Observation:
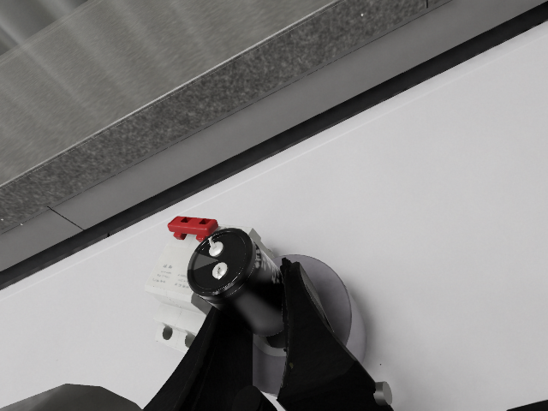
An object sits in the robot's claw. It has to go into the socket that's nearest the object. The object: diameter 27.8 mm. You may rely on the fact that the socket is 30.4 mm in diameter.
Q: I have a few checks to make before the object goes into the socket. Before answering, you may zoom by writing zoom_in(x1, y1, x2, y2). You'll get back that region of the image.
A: zoom_in(210, 240, 380, 410)
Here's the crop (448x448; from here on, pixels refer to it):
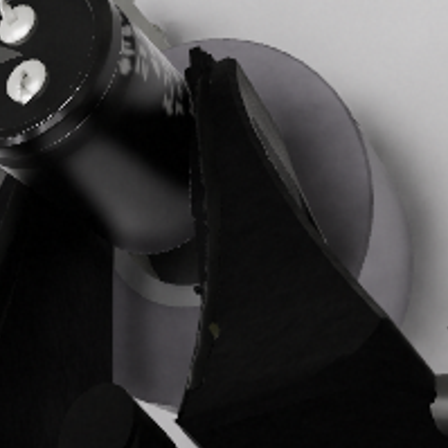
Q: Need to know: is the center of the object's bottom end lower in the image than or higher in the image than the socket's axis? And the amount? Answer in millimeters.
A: lower, 1.7 mm
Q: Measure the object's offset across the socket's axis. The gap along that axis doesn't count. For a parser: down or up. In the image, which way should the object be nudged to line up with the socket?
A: up
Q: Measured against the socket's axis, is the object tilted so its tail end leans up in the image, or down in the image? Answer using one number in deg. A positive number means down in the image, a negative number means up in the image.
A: -2
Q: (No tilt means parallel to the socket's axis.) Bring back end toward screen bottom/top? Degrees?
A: Toward screen bottom, 2°
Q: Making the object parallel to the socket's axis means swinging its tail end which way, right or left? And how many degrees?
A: right, 2 deg
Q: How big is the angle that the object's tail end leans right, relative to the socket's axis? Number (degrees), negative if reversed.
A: -2
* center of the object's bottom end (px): (160, 173)
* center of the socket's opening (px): (191, 200)
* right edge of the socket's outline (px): (268, 188)
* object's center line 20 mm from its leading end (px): (104, 124)
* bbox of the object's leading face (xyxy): [89, 98, 235, 256]
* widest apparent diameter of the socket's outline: 167 px
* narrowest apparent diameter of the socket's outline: 144 px
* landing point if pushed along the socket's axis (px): (199, 207)
